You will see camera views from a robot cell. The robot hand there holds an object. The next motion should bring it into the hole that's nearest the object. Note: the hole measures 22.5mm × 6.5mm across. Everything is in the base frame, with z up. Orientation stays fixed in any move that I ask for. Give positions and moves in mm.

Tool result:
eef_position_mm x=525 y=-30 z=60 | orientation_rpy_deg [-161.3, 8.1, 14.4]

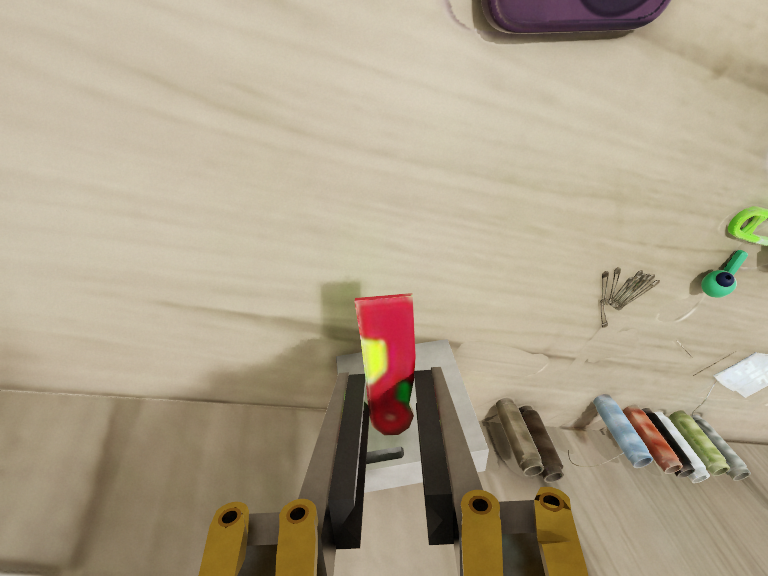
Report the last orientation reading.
[-161.3, 8.1, 14.4]
